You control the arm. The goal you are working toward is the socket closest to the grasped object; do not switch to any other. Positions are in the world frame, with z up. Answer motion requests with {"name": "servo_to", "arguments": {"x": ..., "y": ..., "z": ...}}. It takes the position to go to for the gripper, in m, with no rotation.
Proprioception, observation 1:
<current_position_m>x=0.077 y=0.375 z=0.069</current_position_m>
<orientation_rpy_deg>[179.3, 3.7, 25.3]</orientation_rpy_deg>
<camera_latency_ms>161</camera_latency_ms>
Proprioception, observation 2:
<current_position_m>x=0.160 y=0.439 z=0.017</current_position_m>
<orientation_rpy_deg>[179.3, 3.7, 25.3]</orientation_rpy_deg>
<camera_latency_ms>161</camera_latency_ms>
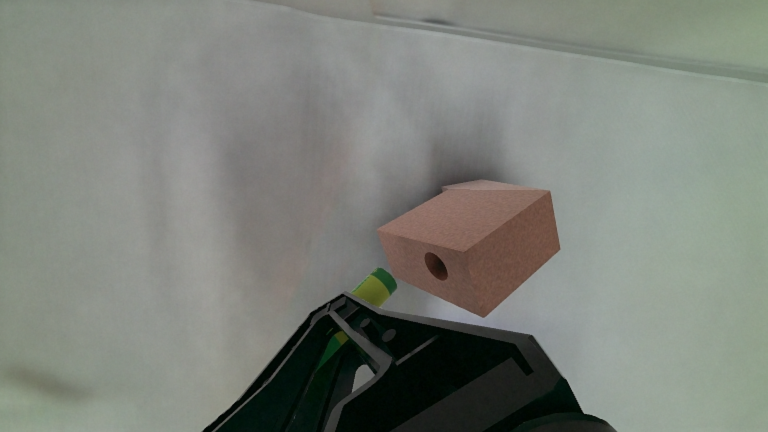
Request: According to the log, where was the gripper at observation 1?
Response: x=0.077 y=0.375 z=0.069
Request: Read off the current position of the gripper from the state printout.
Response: x=0.160 y=0.439 z=0.017
